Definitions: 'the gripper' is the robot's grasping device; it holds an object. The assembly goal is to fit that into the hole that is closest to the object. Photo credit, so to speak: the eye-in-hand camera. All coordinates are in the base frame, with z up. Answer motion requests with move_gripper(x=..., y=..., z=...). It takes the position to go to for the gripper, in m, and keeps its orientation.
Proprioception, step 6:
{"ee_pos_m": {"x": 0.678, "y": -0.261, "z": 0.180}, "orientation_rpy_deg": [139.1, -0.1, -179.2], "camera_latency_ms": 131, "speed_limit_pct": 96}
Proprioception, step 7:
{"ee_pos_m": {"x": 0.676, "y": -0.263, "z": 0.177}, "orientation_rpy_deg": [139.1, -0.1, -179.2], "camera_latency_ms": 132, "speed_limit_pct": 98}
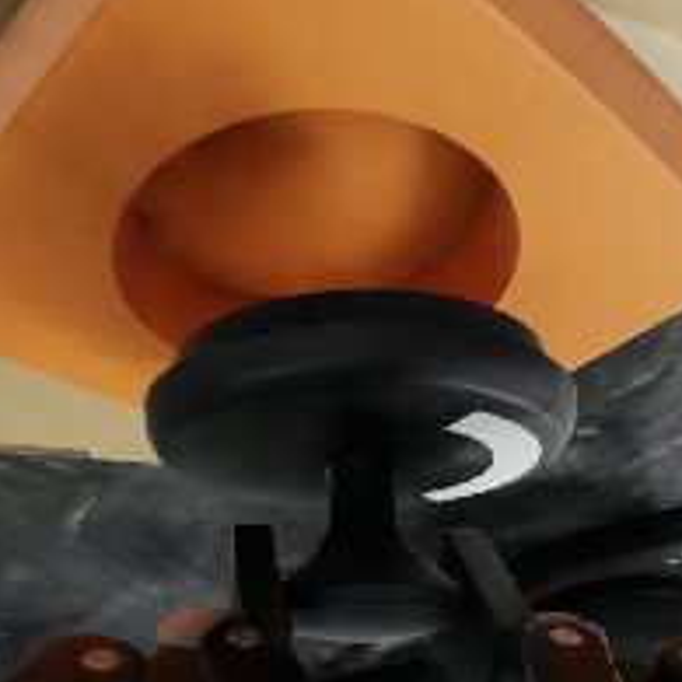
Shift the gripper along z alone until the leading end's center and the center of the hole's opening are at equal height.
move_gripper(x=0.676, y=-0.263, z=0.155)
